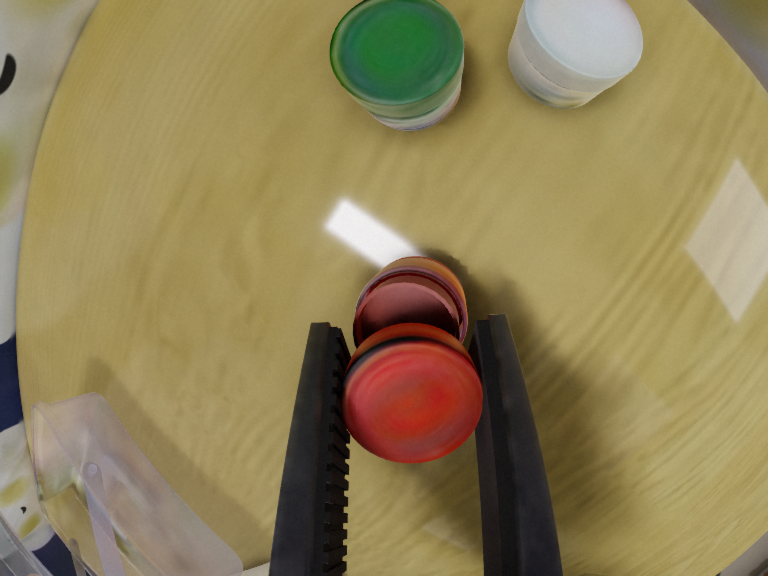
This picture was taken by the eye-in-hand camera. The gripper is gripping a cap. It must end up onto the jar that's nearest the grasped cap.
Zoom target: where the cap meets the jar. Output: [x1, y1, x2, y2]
[260, 160, 570, 470]
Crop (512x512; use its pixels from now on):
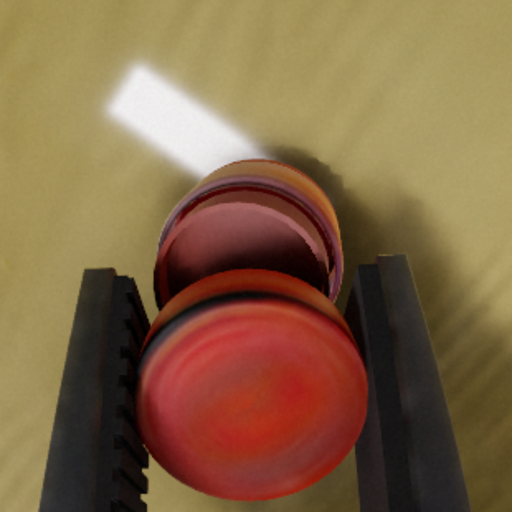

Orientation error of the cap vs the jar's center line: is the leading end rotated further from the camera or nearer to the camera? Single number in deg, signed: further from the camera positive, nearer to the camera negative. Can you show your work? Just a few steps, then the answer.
Leading end at [249, 372]
10 mm back along its center line: [250, 402]
If it were straight, that would be at [240, 406]
The difference has a component of 6.1 px nearer to the camera
At about 5.96 px/mm, that's 6.1 / 5.96 = 1.0 mm
Its tail end leans asin(1.0 / 10) = 6° that way, so its leading end points further from the camera
=> 6

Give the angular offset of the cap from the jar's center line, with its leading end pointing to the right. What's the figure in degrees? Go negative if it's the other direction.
-6

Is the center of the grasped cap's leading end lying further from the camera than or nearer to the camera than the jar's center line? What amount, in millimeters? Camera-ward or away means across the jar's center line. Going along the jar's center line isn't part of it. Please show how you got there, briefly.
Leading end at [249, 372], jar at [239, 290]
Gap along the axis ≈ 5.0 mm
Pushed straight on, it lands at [252, 358]
Its miss has a component of 62.0 px further from the camera
Scale that way ≈ 5.67 px/mm
Offset = 62.0 / 5.67 = 10.9 mm
=> 10.9 mm further

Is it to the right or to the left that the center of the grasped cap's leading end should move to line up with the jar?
Left

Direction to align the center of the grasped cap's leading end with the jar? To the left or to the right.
Left

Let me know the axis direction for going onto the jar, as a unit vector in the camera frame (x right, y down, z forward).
[0.18, -0.23, 0.96]

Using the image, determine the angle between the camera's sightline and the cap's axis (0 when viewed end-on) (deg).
25

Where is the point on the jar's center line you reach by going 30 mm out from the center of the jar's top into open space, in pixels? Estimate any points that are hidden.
[204, 386]

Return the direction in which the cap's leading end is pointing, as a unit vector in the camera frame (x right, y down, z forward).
[0.06, -0.16, 0.99]

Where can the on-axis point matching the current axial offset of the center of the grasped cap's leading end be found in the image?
[235, 301]
